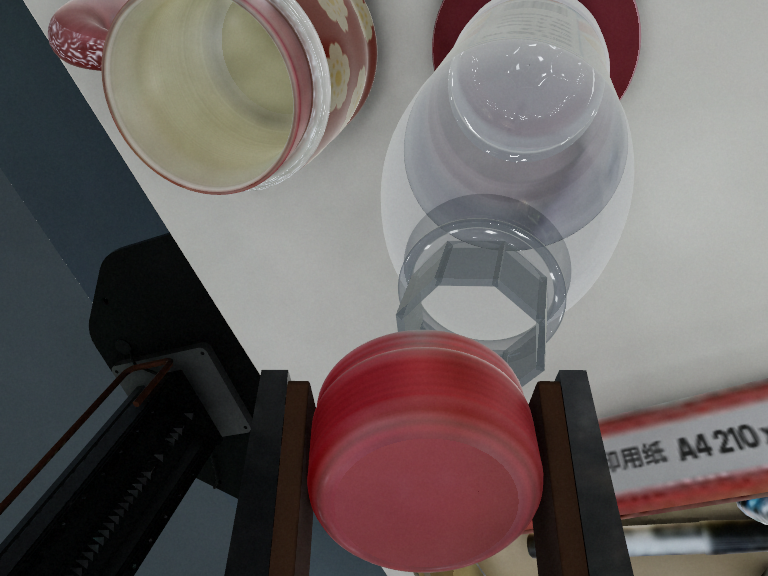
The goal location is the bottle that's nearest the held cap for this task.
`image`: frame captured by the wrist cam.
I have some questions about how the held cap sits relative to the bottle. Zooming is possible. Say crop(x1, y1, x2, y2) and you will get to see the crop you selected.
crop(260, 130, 660, 530)
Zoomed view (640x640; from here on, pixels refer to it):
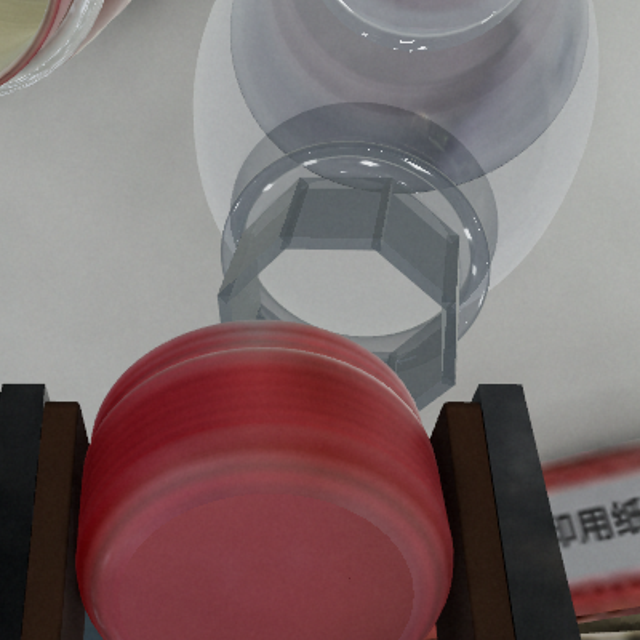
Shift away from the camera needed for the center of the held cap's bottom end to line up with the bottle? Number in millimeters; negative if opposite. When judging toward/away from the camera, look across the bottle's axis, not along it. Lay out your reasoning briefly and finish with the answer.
Leading end at (256, 453), bottle at (335, 340)
Gap along the axis ≈ 17.6 mm
Pushed straight on, it lands at (286, 349)
Its miss has a component of 20.7 px away from the camera
Scale that way ≈ 7.5 px/mm
Offset = 20.7 / 7.5 = 2.8 mm
Answer: -2.8
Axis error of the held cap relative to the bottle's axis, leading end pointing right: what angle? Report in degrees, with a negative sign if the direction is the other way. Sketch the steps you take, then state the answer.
Leading end at (256, 453)
10 mm back along its center line: (260, 529)
If it were straight, that would be at (235, 527)
The difference has a component of 25.0 px right
At about 11.42 px/mm, that's 25.0 / 11.42 = 2.2 mm
Its tail end leans asin(2.2 / 10) = 13° that way, so its leading end points left
Answer: -13
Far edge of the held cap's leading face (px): (230, 570)
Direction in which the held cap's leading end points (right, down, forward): [0.01, -0.51, 0.86]
